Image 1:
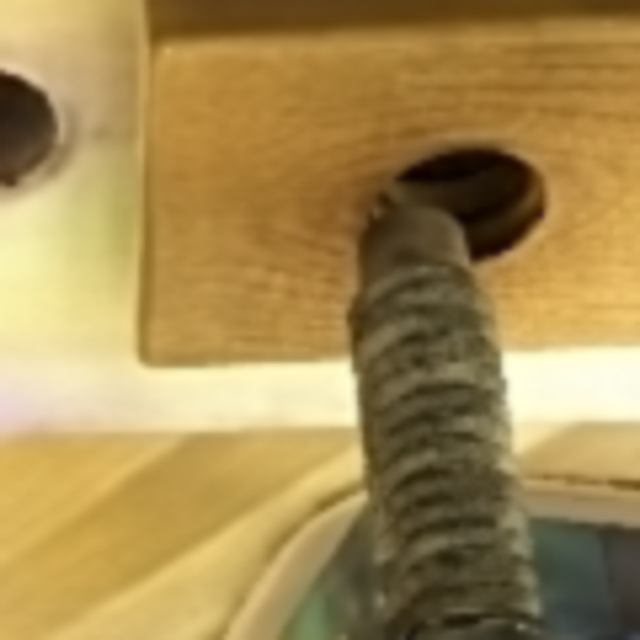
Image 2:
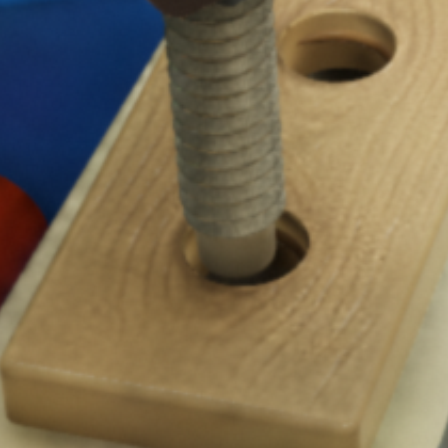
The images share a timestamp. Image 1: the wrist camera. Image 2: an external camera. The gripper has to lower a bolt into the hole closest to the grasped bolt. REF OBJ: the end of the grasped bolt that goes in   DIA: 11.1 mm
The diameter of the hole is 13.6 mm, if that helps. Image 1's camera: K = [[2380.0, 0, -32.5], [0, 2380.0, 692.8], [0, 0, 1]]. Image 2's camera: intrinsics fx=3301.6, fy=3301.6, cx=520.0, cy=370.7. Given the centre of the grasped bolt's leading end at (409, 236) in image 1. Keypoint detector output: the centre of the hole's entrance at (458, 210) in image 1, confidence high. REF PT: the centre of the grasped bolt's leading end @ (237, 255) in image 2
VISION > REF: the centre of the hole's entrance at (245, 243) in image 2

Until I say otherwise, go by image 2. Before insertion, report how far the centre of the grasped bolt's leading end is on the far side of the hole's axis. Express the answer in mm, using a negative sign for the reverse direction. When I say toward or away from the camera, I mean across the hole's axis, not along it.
-4

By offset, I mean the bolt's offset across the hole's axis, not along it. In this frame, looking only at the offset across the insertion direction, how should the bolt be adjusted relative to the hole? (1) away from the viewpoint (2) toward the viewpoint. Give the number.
1

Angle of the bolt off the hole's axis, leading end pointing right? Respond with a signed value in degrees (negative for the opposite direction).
0.3

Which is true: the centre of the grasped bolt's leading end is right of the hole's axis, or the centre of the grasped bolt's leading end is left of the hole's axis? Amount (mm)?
1 mm left

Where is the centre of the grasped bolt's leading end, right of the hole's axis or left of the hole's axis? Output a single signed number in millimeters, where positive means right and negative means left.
-1
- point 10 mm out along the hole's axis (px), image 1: (475, 309)
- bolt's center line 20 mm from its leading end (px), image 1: (436, 441)
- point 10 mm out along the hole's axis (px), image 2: (240, 174)
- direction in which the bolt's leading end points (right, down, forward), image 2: [0.00, 0.71, 0.70]
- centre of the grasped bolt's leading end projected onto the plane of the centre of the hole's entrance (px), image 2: (238, 268)
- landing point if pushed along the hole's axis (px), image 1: (406, 217)
